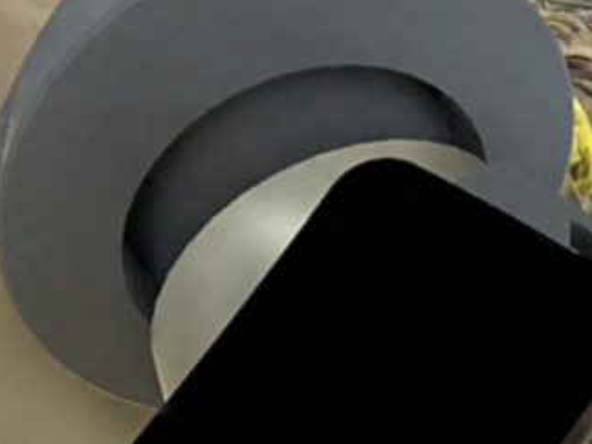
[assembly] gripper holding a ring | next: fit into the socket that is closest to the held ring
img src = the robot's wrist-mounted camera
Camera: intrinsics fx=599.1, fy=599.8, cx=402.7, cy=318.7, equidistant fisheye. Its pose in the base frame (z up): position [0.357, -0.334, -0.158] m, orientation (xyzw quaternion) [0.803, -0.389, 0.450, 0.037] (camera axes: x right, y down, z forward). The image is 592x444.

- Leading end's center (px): [347, 306]
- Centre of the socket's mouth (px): [316, 240]
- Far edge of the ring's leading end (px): [386, 388]
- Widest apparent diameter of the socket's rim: 384 px
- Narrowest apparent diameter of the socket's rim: 273 px
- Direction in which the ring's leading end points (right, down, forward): [-0.43, -0.73, 0.53]
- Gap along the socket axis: 11.7 mm
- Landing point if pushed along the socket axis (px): [321, 250]
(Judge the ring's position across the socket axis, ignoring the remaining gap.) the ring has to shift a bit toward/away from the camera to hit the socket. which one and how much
toward, 2.5 mm
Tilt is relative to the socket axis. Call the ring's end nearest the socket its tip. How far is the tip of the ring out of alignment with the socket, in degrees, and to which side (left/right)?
2 degrees, left
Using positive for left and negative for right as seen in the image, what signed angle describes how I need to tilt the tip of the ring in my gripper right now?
-2°
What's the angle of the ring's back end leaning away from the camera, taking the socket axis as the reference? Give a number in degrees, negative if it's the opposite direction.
1
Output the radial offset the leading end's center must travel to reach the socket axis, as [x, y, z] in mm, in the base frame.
[-0.7, 2.0, 1.3]
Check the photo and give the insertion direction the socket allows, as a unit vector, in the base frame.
[0.75, 0.53, -0.41]
